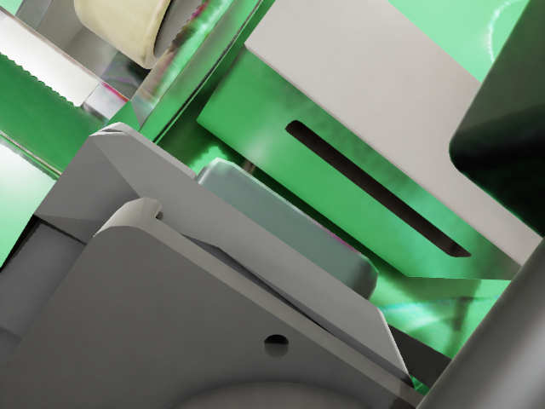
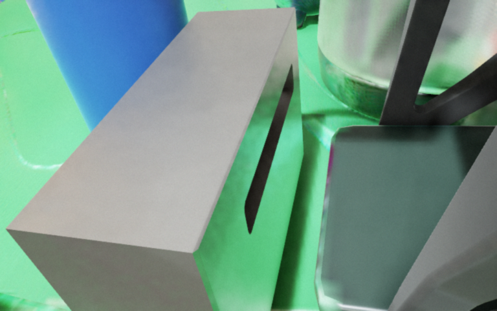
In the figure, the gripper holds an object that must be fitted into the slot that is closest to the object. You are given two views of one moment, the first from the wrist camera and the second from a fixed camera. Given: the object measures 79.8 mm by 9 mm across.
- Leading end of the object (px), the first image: (300,213)
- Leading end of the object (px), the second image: (324,203)
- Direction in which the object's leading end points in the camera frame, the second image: [-0.96, -0.02, 0.28]

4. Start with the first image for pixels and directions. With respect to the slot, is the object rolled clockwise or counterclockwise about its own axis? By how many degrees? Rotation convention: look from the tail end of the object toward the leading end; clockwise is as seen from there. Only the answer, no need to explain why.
Counterclockwise, 0.5 deg
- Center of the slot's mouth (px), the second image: (274,133)
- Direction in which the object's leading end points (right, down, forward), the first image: [0.50, -0.81, 0.30]
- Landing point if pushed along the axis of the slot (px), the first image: (325,173)

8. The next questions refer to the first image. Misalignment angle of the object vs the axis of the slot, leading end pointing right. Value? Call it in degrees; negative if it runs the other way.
-1.1

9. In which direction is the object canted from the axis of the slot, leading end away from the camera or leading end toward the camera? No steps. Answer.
Away

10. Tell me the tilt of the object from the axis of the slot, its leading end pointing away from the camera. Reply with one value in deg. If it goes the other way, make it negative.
+1.5
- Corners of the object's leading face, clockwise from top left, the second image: (331,128), (332,145), (313,310), (311,293)

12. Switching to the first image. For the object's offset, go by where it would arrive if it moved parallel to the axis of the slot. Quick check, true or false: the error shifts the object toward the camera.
False

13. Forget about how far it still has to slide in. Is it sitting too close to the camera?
No
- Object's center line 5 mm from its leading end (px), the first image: (294,224)
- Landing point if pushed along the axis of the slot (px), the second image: (269,198)
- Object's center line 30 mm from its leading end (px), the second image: (420,208)
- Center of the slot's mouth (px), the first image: (379,193)
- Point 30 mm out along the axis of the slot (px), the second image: (362,136)
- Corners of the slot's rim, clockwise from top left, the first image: (282,128), (296,118), (474,256), (450,257)
